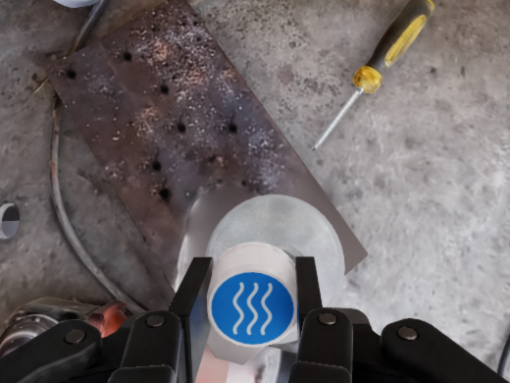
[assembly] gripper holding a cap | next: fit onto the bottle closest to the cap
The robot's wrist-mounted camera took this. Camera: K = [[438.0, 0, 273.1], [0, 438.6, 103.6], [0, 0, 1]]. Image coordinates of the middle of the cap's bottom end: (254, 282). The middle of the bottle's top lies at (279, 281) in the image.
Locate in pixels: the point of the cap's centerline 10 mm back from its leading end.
(252, 301)
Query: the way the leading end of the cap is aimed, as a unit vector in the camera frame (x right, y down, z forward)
[0.02, -0.21, 0.98]
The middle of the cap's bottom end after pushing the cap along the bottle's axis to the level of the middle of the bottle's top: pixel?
(255, 278)
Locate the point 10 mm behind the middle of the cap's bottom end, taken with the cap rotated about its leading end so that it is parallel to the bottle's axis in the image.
(254, 286)
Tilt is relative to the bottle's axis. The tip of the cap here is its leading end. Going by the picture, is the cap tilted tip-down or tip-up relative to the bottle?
tip-up
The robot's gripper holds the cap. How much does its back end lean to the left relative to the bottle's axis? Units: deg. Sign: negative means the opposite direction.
2
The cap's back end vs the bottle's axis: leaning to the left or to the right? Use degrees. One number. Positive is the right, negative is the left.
-2
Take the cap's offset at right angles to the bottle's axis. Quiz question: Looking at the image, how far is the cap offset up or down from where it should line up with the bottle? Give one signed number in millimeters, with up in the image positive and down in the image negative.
+1.0 mm
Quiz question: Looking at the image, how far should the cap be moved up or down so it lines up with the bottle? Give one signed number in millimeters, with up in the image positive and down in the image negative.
-1.0 mm
